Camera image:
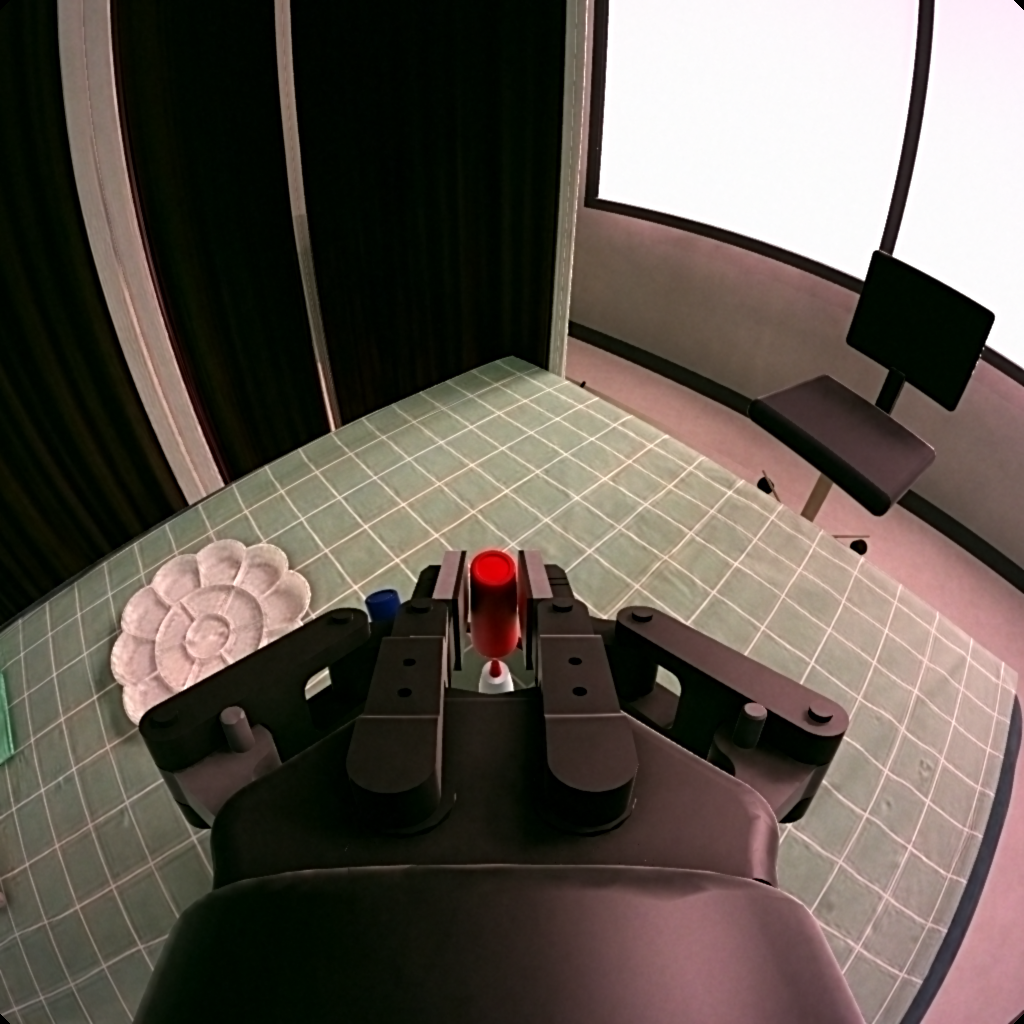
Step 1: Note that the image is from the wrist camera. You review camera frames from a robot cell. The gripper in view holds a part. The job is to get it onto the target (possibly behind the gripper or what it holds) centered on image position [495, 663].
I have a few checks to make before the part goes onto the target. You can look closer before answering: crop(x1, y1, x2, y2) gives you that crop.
crop(440, 560, 550, 670)
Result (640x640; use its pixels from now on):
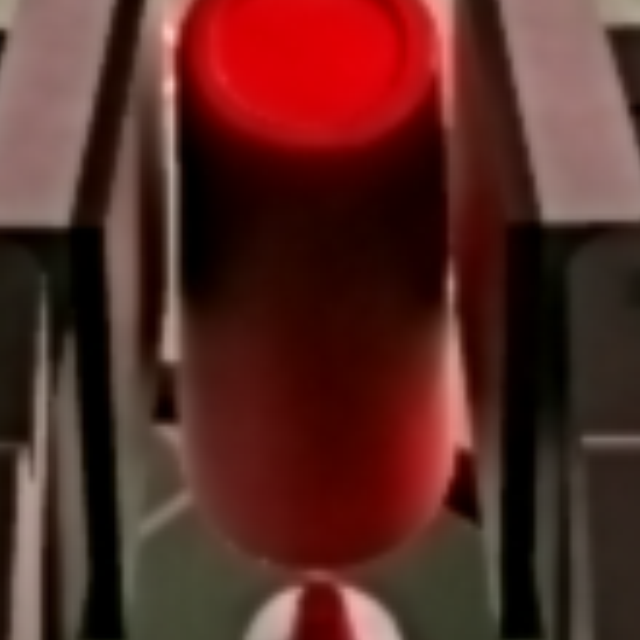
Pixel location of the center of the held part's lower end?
(316, 448)
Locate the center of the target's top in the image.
(321, 601)
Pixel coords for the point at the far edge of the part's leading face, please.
(312, 329)
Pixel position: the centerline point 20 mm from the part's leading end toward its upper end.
(313, 288)
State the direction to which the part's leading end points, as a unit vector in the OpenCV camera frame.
[-0.02, 0.66, 0.75]
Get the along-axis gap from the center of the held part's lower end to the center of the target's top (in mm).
5 mm
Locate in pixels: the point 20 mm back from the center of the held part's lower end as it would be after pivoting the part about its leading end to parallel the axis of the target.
(310, 267)
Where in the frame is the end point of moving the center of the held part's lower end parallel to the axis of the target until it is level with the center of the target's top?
(318, 488)
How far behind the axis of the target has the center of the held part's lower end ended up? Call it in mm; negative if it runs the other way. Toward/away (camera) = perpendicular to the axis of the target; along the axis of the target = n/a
+8
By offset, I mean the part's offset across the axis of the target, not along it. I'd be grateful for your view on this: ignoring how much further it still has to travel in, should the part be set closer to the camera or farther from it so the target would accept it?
closer
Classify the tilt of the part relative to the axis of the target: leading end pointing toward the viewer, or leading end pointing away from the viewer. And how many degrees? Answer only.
away, 4°
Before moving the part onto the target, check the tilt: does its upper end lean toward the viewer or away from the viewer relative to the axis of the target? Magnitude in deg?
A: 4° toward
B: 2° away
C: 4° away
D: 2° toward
A
